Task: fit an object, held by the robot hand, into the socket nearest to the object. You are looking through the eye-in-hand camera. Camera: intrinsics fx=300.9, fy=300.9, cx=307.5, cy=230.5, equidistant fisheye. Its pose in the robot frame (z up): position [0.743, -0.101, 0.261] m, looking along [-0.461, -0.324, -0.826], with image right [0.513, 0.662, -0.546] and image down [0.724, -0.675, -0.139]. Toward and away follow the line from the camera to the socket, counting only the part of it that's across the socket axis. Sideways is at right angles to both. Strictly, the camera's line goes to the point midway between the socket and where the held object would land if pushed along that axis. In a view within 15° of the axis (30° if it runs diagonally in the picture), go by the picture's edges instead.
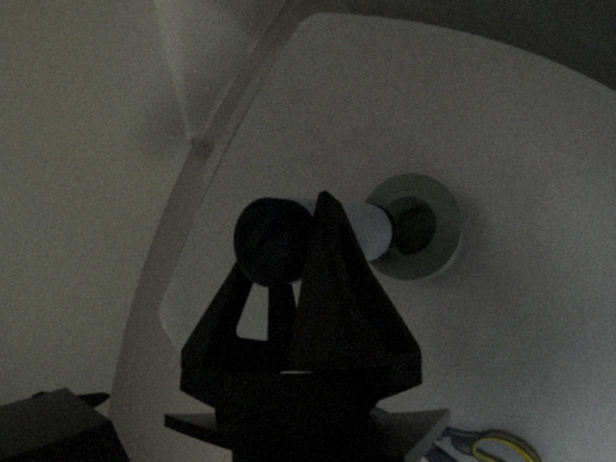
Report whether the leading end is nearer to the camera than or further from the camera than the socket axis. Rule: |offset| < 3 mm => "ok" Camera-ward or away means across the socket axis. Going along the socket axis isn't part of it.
further
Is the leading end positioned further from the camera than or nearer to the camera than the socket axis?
further
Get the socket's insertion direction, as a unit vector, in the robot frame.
[0.00, 0.00, -1.00]
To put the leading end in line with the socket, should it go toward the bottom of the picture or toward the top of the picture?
up
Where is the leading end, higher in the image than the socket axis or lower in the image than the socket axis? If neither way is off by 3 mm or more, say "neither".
lower
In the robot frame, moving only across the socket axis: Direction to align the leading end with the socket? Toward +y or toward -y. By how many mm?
+y, 25 mm
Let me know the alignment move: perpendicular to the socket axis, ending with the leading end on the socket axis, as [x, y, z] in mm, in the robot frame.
[15.5, 24.6, 0.0]
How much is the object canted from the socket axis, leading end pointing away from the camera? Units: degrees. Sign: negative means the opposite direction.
6
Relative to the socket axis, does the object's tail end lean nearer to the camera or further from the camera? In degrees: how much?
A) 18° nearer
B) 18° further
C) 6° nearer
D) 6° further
C
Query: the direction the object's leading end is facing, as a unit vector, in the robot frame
[-0.15, 0.10, -0.98]
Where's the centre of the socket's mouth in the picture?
[407, 225]
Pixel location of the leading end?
[369, 231]
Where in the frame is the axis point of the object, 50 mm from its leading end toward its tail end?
[342, 235]
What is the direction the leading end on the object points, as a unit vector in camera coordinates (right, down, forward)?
[0.53, -0.04, 0.85]
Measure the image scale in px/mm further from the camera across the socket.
1.3
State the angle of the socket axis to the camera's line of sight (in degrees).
17°
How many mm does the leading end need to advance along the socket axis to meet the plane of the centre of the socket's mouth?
Can't tell exactly from this far: roughly 0 to 16 mm. A closer look would help.
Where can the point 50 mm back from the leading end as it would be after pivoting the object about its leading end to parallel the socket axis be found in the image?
[340, 221]
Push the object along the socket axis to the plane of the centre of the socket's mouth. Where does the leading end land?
[371, 232]
